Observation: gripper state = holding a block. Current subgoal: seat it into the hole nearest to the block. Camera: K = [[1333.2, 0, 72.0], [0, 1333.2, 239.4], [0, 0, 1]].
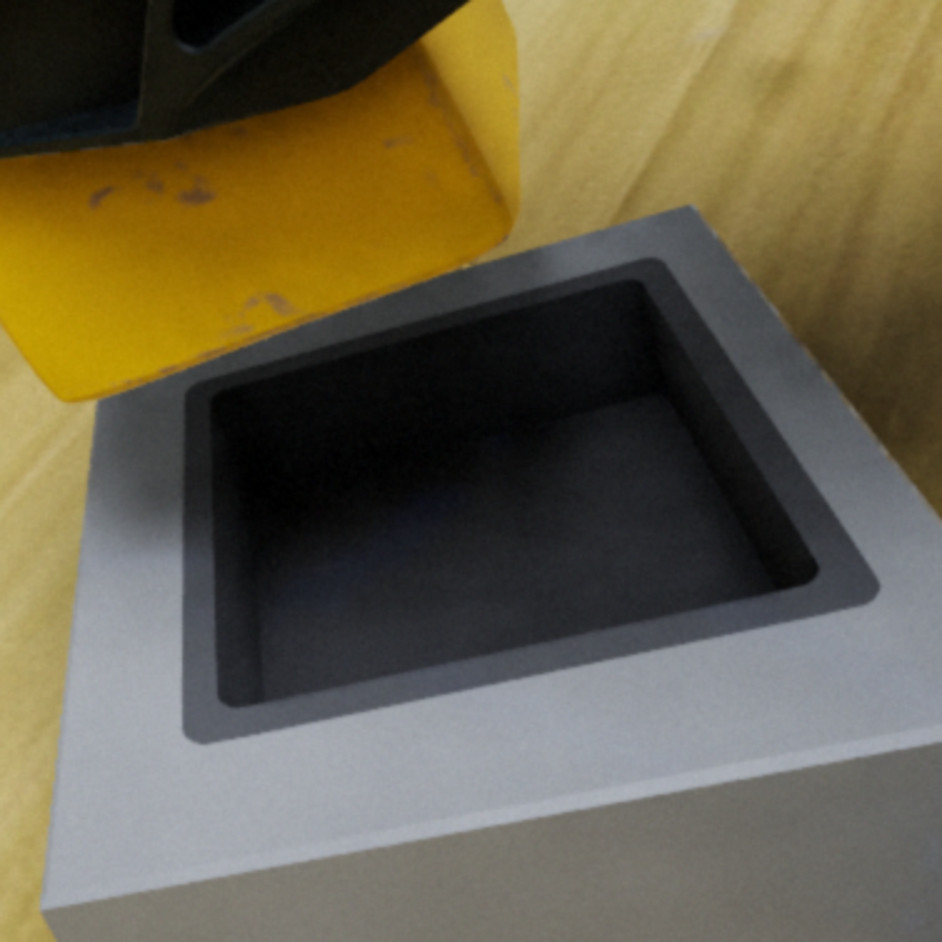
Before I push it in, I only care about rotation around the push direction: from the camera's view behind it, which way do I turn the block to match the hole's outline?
Counterclockwise
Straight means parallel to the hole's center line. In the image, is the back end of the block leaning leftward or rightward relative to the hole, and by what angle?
Leftward, 11°
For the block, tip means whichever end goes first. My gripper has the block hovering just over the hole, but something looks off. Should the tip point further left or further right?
Further left.
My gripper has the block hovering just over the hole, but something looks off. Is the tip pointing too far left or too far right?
Too far right.
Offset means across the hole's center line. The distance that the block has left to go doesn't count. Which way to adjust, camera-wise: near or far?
Near.
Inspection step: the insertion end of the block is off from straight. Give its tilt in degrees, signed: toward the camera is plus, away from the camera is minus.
3°
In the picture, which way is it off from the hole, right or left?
left
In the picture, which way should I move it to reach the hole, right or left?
right
